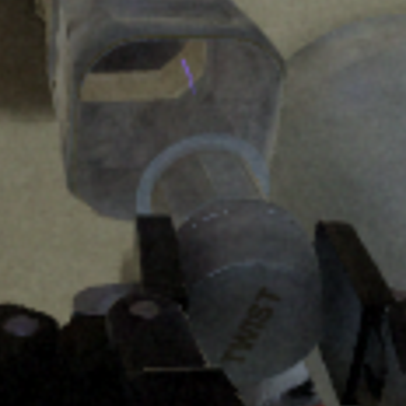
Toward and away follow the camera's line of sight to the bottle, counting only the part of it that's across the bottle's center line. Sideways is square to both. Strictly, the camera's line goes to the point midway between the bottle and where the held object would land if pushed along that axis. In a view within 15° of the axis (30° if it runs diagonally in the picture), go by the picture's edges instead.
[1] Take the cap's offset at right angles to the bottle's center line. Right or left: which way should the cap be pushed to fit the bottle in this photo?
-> It should be pushed to the left.

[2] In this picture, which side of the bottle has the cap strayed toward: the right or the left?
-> It has strayed toward the right.

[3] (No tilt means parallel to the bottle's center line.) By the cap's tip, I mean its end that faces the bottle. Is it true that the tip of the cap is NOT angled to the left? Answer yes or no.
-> yes

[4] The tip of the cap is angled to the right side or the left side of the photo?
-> It is angled to the right side.

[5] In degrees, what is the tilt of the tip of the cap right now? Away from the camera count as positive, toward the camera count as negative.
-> +6°

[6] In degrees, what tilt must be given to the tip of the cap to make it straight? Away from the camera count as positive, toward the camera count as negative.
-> -6°

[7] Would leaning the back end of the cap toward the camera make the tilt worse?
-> Yes
